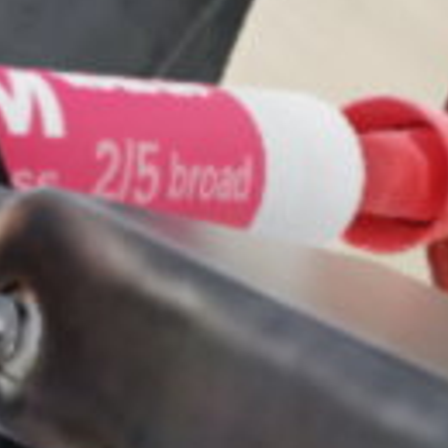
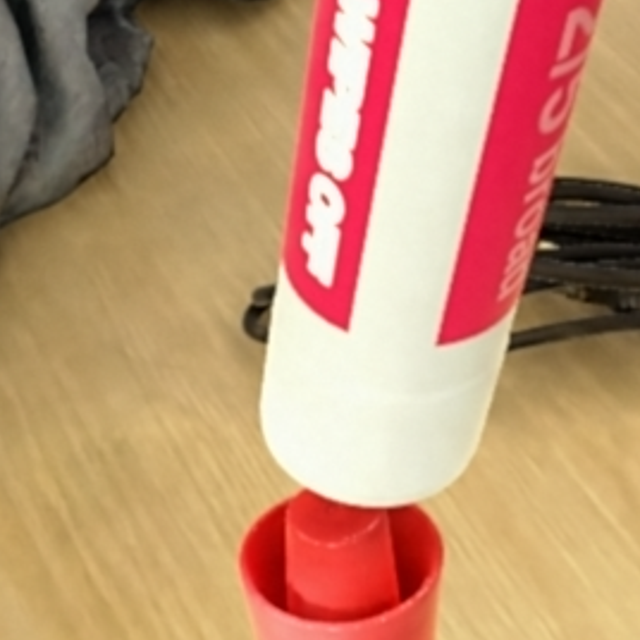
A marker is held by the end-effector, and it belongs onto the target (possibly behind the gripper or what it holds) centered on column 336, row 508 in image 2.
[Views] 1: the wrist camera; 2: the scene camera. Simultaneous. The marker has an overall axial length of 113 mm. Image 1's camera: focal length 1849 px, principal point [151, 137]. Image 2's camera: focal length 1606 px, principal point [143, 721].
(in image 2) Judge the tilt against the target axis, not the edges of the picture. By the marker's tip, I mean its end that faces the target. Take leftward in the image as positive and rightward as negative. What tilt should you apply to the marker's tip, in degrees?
-10°
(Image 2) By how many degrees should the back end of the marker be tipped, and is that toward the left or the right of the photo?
10°, toward the left.
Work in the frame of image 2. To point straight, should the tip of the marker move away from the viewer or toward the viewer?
toward
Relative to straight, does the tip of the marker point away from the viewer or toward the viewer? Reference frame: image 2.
away
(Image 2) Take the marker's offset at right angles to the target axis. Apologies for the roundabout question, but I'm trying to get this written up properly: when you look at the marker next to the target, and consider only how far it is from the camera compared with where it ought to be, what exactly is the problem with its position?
It's too close to the camera
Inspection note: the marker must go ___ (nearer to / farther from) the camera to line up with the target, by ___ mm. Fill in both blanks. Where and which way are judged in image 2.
Farther from, 1.4 mm
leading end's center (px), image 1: [299, 174]
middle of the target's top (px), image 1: [363, 173]
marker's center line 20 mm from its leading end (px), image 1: [182, 169]
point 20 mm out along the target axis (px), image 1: [289, 171]
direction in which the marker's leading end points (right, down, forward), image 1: [0.66, 0.04, 0.75]
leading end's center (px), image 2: [368, 427]
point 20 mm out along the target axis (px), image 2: [323, 322]
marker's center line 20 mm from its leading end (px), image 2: [408, 235]
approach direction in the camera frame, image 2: [0.14, 0.64, 0.76]
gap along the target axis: 10.1 mm
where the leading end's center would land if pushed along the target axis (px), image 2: [372, 515]
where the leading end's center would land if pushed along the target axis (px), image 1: [336, 176]
